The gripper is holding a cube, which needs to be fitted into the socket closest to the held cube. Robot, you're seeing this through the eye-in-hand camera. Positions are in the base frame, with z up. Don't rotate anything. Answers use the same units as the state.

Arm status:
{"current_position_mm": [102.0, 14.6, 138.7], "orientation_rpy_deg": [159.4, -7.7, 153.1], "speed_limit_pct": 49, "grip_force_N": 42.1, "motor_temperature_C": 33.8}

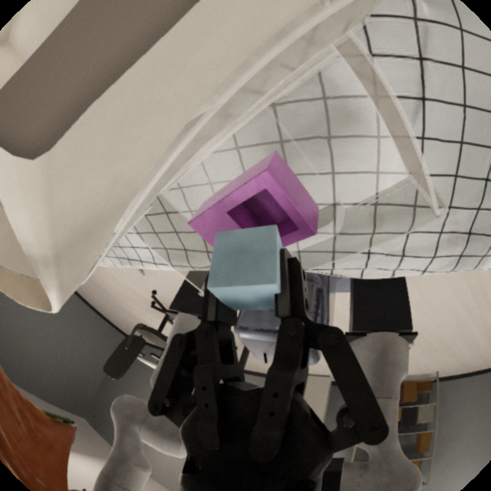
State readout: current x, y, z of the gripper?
[102.0, 14.6, 138.7]
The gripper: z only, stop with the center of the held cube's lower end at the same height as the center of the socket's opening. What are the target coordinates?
[102.0, 14.6, 115.7]
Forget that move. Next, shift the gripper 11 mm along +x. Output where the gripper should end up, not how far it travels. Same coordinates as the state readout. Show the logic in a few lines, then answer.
Now at [102.0, 14.6, 138.7]
Move by [11.0, 0.0, 0.0]
x: 102.0 + 11.0 = 113.0
y: 14.6 + 0.0 = 14.6
z: 138.7 + 0.0 = 138.7
=> [113.0, 14.6, 138.7]
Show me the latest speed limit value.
49%
